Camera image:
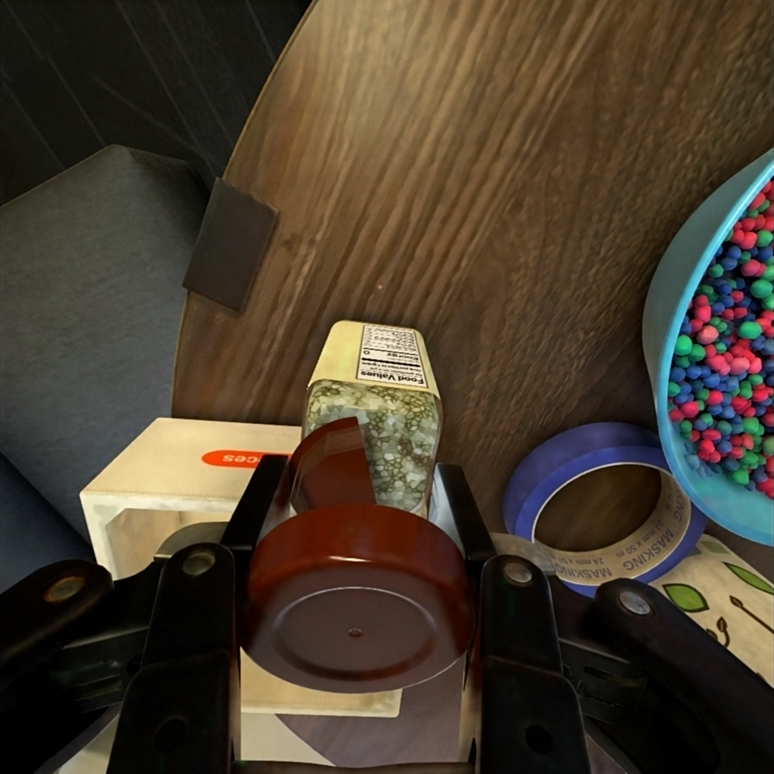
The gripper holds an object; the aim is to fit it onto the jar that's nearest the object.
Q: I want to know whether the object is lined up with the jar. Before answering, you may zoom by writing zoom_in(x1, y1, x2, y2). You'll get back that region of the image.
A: zoom_in(260, 330, 620, 690)
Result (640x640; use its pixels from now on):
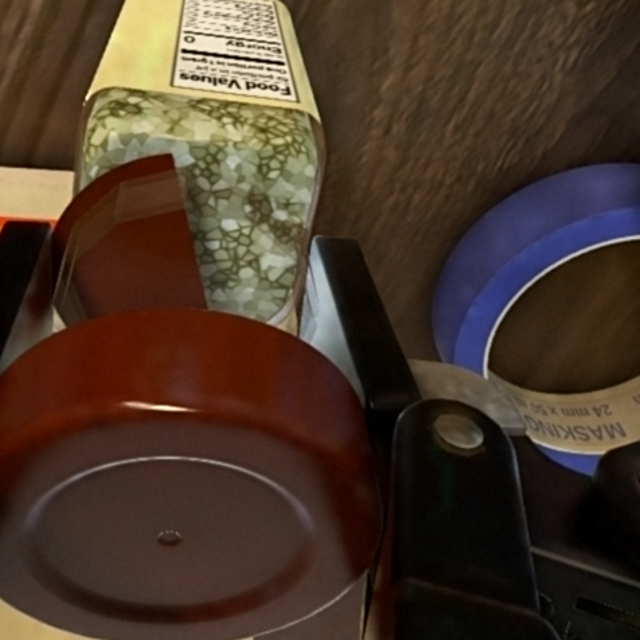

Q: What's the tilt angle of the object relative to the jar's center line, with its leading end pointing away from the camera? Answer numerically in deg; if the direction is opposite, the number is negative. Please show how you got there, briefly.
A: Leading end at [174, 442]
10 mm back along its center line: [170, 527]
If it were straight, that would be at [169, 519]
The difference has a component of 7.8 px away from the camera
At about 6.54 px/mm, that's 7.8 / 6.54 = 1.2 mm
Its back end leans asin(1.2 / 10) = 7° that way, so its leading end points towards the camera
=> -7

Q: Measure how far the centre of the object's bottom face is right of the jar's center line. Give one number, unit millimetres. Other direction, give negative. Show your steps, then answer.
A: Leading end at [174, 442], jar at [184, 316]
Gap along the axis ≈ 22.4 mm
Pushed straight on, it lands at [181, 314]
Its miss has a component of 3.1 px left
Scale that way ≈ 6.96 px/mm
Offset = 3.1 / 6.96 = 0.4 mm
=> -0.4
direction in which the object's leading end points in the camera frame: [-0.02, -0.51, 0.86]
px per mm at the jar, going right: 7.0
